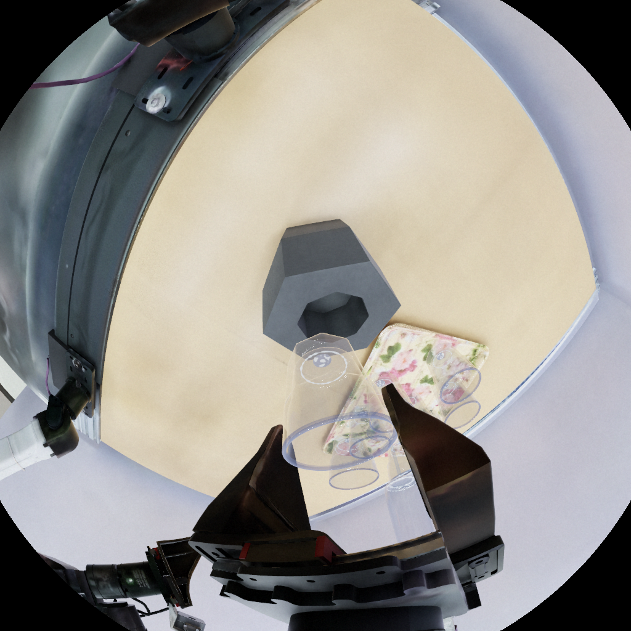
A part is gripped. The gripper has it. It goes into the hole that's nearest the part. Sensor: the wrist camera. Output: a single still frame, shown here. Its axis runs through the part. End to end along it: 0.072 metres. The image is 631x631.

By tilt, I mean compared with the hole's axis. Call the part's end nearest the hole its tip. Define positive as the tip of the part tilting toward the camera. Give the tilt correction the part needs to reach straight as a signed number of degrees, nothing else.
12

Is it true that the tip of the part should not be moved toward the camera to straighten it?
No

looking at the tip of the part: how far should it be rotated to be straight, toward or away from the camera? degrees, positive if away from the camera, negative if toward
-12°

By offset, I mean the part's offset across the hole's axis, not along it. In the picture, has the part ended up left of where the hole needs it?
Yes

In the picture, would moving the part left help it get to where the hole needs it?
No
